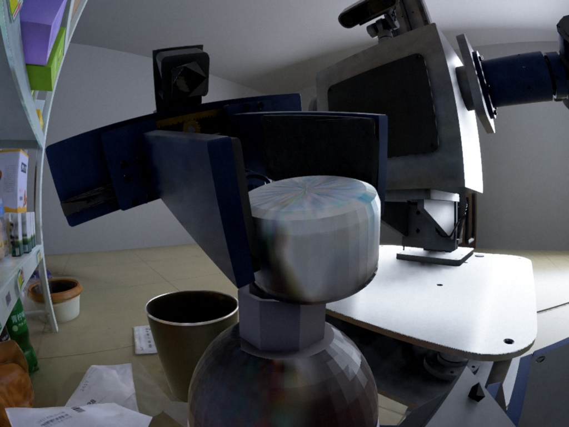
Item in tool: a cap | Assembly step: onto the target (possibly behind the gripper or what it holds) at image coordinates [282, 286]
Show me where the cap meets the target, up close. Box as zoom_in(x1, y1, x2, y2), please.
zoom_in(130, 87, 470, 427)
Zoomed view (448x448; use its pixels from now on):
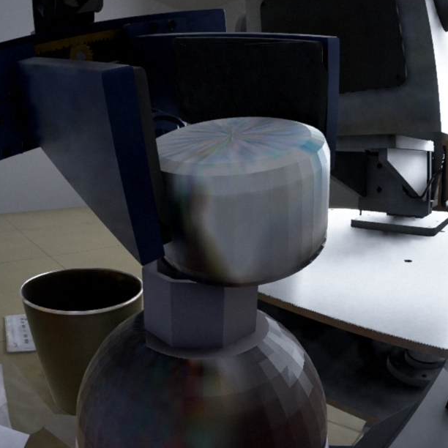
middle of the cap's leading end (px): (240, 230)
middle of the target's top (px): (201, 262)
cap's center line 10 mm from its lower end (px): (237, 181)
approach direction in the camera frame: [0.01, 1.00, 0.02]
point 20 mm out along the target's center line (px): (200, 173)
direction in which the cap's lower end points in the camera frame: [0.12, 0.93, 0.35]
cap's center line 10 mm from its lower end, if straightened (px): (241, 176)
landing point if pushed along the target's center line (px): (240, 279)
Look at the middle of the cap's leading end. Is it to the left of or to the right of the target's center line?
right
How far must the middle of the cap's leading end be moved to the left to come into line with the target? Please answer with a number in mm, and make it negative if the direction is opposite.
8
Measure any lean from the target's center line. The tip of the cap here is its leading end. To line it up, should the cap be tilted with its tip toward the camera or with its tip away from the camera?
Tilt it 19.7° with its tip toward the camera.
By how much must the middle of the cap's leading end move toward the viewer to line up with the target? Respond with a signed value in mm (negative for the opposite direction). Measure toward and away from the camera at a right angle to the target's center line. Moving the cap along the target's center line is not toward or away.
-11
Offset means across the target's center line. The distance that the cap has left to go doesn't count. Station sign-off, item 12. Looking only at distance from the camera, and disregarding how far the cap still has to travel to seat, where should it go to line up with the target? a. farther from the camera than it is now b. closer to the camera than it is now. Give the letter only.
a
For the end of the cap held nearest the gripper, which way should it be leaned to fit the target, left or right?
right
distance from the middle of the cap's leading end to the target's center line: 13 mm
